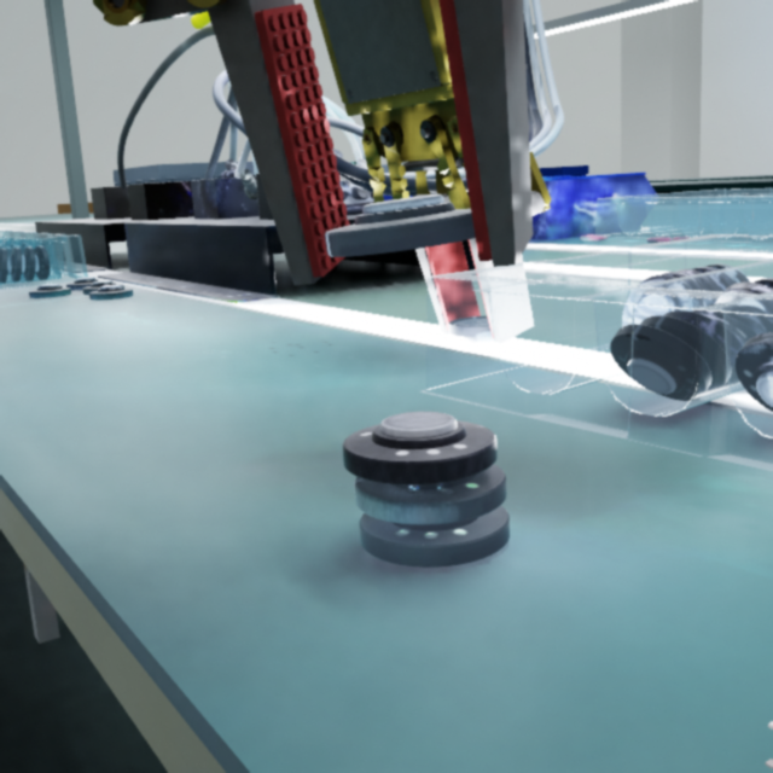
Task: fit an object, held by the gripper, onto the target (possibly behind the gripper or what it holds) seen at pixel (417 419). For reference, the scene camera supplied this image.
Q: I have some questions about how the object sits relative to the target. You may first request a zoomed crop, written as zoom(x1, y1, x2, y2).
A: zoom(180, 170, 520, 510)
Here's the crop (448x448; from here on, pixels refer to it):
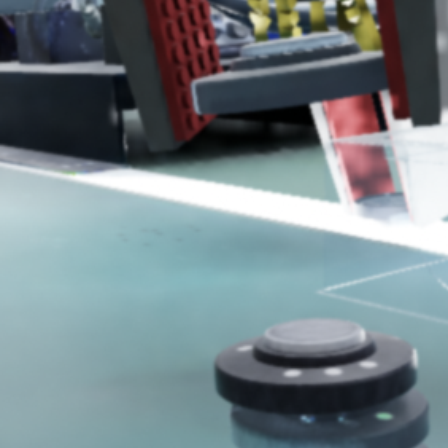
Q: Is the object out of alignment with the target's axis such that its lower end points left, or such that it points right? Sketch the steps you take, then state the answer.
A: Lower end at (300, 97)
10 mm back along its center line: (292, 37)
If it were straight, that would be at (297, 36)
The difference has a component of 5.1 px left
At about 6.01 px/mm, that's 5.1 / 6.01 = 0.8 mm
Its top leans asin(0.8 / 10) = 5° that way, so its lower end points right
So: Right
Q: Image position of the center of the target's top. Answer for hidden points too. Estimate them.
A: (313, 329)
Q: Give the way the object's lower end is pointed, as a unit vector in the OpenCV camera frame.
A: [0.14, 0.97, 0.21]
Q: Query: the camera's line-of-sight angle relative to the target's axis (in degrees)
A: 75
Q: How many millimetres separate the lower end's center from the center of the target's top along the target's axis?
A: 40.9 mm
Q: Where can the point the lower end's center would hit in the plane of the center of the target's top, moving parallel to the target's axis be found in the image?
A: (312, 333)
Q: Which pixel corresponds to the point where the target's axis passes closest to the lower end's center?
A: (301, 96)
